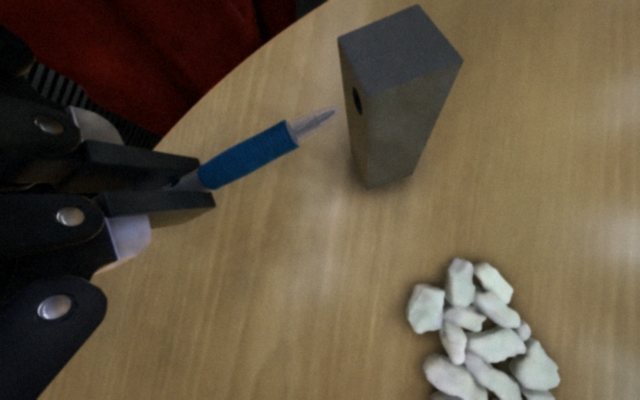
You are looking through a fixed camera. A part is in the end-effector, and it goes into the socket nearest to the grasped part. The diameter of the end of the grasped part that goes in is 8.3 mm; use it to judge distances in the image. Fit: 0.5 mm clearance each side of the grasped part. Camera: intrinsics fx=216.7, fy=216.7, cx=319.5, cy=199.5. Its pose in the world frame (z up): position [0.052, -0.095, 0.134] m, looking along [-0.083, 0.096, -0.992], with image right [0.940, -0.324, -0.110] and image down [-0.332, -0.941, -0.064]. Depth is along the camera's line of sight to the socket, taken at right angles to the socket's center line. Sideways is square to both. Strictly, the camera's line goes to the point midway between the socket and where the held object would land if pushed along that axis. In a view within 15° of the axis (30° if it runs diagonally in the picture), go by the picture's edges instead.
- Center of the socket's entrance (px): x=357, y=101
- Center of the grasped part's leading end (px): x=338, y=109
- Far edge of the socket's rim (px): x=354, y=102
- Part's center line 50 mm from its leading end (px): x=223, y=171
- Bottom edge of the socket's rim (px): x=361, y=115
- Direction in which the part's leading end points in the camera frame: [0.89, -0.39, -0.24]
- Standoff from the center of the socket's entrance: 6.5 mm
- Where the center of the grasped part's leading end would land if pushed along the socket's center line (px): x=357, y=102
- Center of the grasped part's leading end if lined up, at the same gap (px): x=338, y=108
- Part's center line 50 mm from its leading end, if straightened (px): x=206, y=160

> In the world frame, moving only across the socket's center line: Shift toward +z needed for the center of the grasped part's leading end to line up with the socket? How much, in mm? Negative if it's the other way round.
0.3

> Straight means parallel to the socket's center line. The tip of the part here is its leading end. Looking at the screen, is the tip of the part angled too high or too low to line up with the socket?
Too high

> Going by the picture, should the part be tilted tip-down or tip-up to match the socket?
tip-down

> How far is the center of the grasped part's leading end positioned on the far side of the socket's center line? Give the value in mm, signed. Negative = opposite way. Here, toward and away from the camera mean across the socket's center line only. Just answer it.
0.2

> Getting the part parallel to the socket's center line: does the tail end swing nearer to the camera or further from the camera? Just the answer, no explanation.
Nearer

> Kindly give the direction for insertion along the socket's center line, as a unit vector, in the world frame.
[1.00, 0.00, 0.00]

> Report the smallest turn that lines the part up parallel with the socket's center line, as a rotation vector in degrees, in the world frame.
[0, 9, -3]

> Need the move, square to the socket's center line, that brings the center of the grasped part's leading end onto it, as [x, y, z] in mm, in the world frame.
[0.0, 0.0, 0.3]

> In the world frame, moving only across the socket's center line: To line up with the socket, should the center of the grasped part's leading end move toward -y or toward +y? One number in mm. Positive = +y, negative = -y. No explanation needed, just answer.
0.0
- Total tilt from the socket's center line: 9.9°
